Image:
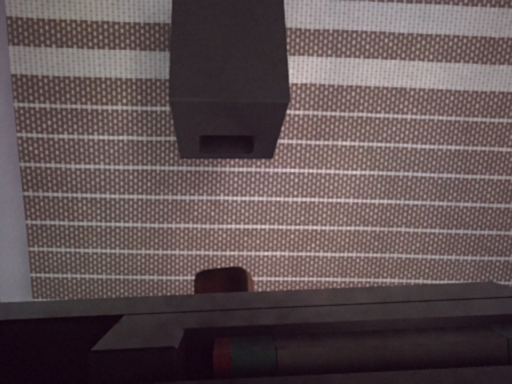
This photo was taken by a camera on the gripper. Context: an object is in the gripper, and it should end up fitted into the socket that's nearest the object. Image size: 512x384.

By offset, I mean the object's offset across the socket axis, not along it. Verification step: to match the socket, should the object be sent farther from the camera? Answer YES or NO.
NO
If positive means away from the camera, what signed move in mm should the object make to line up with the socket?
-8 mm
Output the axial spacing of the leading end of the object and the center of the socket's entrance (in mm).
34 mm
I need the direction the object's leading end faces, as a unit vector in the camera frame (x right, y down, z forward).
[-0.05, -0.94, 0.34]
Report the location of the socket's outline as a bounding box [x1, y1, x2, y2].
[197, 135, 256, 154]
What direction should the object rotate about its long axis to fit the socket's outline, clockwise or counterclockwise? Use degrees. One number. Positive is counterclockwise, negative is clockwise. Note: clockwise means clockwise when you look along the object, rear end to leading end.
-16
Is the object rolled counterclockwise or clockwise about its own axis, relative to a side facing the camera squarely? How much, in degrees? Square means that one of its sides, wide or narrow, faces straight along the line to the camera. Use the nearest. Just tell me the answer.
counterclockwise, 15 degrees
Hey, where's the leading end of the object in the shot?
(224, 269)
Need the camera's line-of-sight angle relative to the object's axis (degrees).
80 degrees
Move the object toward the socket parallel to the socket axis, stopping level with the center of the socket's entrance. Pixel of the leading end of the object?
(223, 156)
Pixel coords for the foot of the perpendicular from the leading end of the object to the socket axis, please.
(227, 264)
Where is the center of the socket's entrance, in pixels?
(226, 145)
